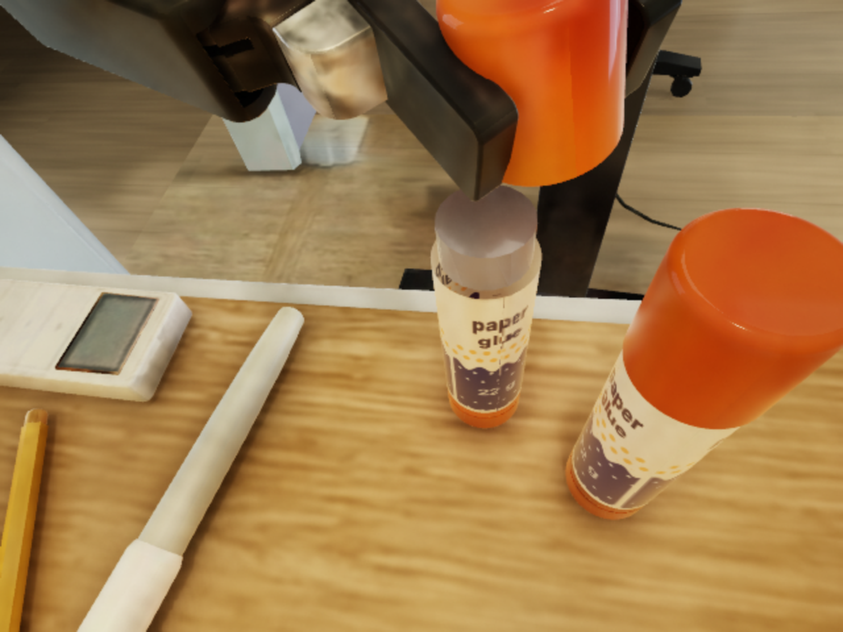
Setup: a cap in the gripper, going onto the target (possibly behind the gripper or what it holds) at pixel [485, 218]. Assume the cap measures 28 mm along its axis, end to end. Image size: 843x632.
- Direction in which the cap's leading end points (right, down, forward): [0.30, 0.51, 0.81]
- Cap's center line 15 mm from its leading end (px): x=534, y=56
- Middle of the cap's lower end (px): x=544, y=134
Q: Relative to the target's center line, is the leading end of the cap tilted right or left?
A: Right
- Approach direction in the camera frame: [0.10, 0.55, 0.83]
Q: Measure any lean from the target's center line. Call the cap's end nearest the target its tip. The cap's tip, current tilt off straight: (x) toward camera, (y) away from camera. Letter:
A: y
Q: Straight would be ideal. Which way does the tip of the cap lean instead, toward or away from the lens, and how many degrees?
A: Away from the lens, 3.2°
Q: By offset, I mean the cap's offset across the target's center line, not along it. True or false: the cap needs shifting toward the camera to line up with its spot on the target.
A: True
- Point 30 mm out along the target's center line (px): x=487, y=81
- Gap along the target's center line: 17 mm
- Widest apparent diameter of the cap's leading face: 154 px
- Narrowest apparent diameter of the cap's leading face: 97 px
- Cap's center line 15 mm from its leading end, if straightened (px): x=554, y=51
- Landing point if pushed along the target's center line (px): x=535, y=204
